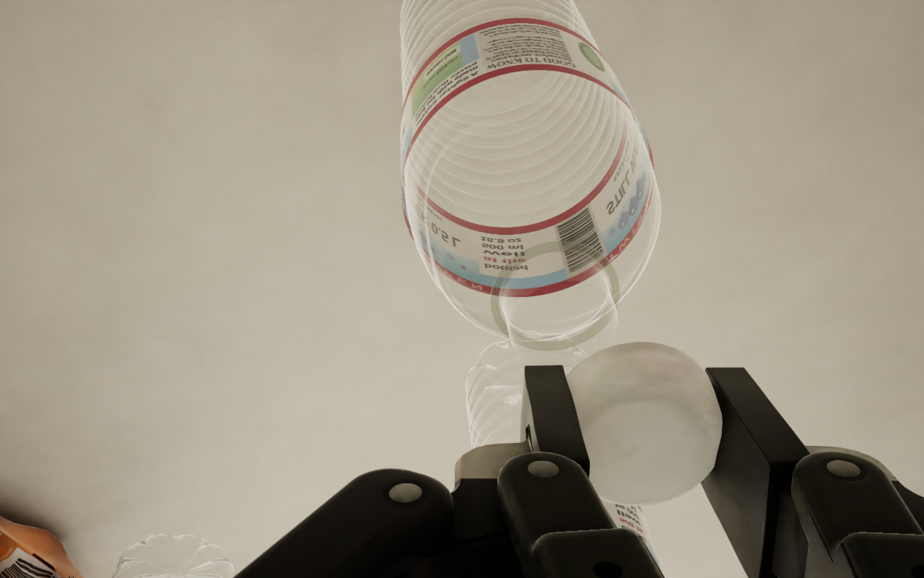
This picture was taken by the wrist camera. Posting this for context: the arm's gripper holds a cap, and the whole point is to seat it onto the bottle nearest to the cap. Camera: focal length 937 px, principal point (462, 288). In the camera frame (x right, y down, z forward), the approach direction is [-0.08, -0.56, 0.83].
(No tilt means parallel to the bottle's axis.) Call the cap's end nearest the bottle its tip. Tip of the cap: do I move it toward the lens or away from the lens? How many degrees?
Toward the lens, 4.7°
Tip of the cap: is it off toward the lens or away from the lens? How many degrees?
Away from the lens, 4.7°
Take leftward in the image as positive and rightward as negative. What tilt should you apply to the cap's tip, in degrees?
3.0°
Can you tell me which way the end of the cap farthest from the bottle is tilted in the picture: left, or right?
Left
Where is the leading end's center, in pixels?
(632, 406)
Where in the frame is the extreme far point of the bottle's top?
(577, 367)
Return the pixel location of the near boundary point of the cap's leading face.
(613, 343)
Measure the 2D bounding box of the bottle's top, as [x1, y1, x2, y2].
[509, 281, 618, 369]
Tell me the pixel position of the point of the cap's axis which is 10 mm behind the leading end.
(642, 443)
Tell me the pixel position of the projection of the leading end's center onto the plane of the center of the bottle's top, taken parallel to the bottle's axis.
(600, 315)
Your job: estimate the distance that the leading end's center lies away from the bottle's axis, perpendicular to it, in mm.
7.7 mm
